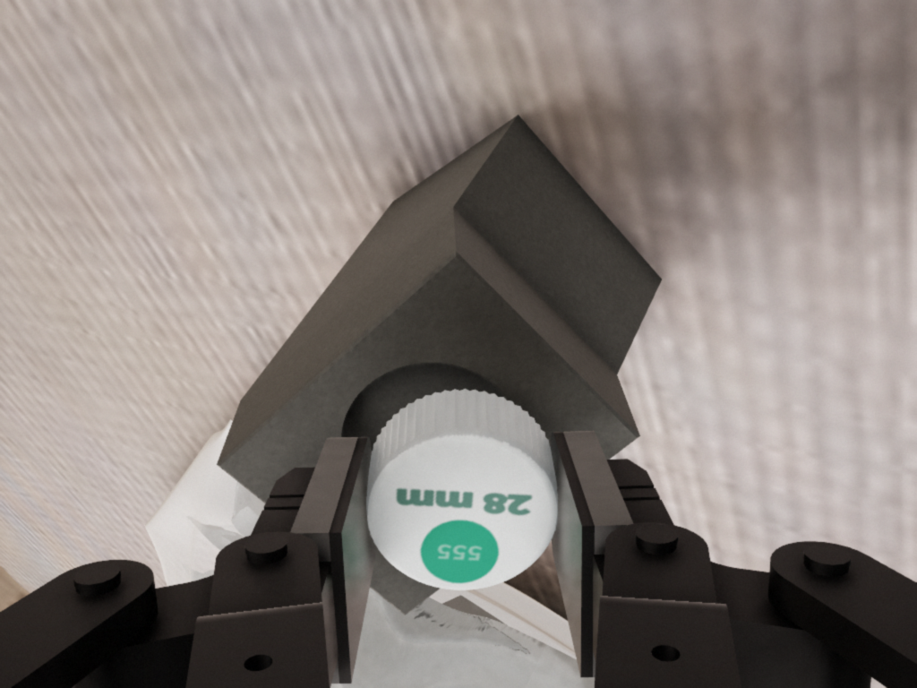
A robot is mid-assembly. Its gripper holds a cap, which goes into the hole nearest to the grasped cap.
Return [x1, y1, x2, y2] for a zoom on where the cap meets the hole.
[210, 248, 650, 688]
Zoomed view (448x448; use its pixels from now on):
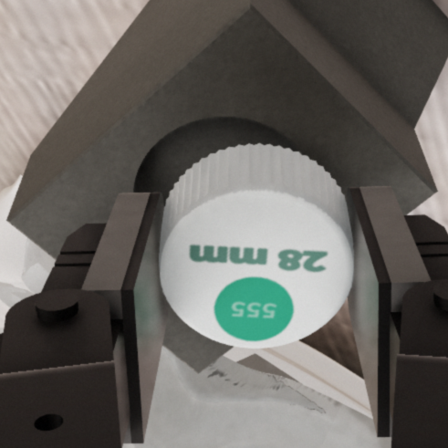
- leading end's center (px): (255, 225)
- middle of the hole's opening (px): (224, 198)
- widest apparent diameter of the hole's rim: 182 px
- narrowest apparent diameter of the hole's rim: 156 px
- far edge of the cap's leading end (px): (257, 302)
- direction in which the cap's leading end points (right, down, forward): [-0.01, -0.43, 0.90]
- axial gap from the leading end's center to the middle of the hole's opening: 0.0134 m
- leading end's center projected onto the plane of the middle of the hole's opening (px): (253, 183)
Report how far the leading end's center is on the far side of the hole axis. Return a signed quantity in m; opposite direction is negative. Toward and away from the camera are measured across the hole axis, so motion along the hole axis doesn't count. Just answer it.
-0.0029
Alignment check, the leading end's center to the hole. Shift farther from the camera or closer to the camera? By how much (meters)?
0.0029 m farther
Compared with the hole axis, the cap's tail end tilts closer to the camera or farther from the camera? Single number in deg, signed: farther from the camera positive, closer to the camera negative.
0
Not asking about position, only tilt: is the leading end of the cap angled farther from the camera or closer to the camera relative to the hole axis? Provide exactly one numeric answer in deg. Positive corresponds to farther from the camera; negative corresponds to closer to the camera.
0
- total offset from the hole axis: 0.0059 m
